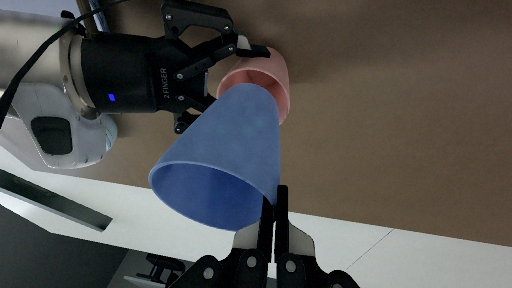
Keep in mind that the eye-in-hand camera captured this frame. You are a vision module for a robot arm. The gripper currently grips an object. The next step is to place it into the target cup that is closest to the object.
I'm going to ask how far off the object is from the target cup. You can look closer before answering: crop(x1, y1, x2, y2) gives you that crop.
crop(120, 0, 360, 240)
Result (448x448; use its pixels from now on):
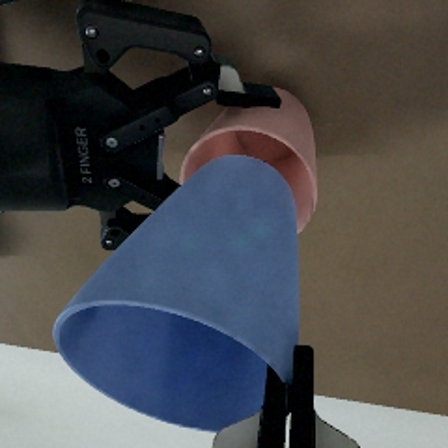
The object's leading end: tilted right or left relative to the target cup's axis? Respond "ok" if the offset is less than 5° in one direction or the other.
ok
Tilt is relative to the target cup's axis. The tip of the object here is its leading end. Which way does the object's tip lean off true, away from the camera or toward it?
Toward
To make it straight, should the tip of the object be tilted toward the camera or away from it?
The tip should be tilted 2° away from the camera.
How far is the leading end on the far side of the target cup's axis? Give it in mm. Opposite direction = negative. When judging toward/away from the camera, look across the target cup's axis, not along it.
-4.6
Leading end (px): [243, 201]
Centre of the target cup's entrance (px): [247, 194]
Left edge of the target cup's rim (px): [184, 171]
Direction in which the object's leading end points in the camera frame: [0.21, -0.70, 0.69]
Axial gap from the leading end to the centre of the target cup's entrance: 13.7 mm
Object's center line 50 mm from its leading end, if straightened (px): [221, 263]
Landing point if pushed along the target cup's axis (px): [248, 187]
